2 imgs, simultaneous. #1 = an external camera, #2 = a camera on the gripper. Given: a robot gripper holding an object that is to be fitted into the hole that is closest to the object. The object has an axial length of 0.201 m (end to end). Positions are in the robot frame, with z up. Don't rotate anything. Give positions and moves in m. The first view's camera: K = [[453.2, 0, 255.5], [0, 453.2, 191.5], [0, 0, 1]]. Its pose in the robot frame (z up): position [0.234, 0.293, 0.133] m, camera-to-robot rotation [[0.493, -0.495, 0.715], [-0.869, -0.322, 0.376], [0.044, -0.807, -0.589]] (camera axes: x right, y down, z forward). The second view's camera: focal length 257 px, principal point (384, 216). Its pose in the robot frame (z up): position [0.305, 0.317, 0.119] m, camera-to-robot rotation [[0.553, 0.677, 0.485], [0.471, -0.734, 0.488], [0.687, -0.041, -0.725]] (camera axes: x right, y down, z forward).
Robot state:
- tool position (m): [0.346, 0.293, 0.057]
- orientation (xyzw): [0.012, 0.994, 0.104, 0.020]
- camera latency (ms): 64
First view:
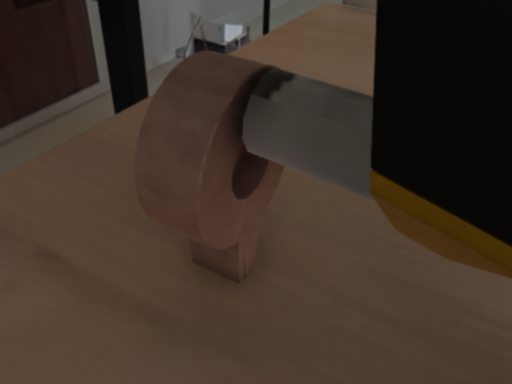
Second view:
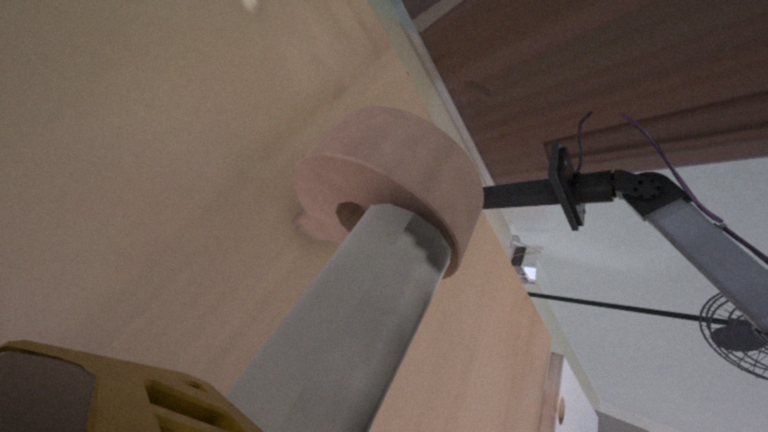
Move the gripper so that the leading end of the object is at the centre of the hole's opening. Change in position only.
[0.001, 0.004, -0.020]
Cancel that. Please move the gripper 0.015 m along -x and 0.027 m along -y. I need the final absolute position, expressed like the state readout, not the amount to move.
[0.331, 0.266, 0.057]
